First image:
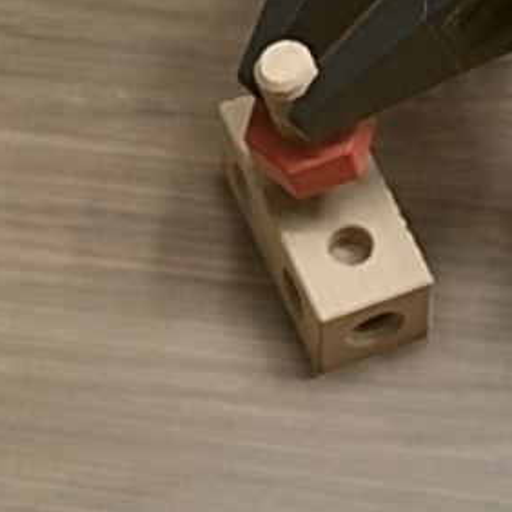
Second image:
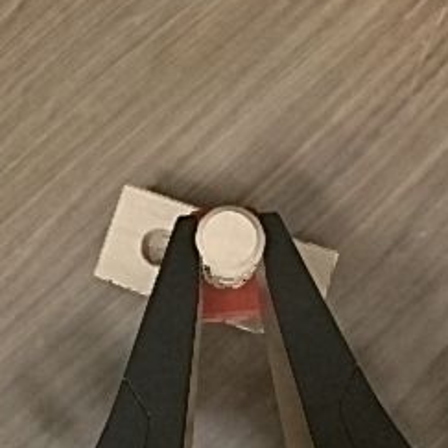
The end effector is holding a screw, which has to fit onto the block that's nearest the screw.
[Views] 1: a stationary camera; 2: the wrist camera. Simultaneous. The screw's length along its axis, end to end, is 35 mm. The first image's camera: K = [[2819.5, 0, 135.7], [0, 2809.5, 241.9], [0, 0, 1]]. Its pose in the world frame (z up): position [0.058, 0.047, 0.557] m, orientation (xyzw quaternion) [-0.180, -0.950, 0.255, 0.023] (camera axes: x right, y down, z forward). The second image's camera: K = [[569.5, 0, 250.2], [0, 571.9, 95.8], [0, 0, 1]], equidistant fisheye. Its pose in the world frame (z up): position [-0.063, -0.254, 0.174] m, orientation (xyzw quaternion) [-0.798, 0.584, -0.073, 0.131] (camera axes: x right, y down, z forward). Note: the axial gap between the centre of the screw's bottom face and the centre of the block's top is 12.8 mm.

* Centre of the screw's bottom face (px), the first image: (315,144)
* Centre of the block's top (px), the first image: (323,190)
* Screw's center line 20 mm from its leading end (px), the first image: (296,98)
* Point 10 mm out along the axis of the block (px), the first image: (324,166)
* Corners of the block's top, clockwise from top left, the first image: (216,103), (327,64), (435,280), (319,322)
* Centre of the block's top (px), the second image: (213,266)
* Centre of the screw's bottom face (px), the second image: (225,270)
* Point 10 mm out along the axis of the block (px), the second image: (209,266)
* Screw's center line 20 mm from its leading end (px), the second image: (228,253)
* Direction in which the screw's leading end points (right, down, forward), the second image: [-0.07, 0.46, 0.88]
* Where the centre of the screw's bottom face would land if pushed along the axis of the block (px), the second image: (229,270)
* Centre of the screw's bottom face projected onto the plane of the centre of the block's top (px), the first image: (315,175)
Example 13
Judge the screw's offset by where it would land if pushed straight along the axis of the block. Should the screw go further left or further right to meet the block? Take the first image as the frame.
right
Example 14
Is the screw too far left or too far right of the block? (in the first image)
left
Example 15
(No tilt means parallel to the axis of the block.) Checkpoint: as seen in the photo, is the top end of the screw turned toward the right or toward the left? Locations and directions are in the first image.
left
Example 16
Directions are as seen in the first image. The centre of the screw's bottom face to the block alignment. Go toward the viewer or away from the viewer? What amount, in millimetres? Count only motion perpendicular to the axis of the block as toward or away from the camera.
Toward, 3.8 mm
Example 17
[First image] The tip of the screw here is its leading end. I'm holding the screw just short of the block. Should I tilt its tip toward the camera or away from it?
Toward the camera.
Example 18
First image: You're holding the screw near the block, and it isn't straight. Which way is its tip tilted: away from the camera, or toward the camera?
away
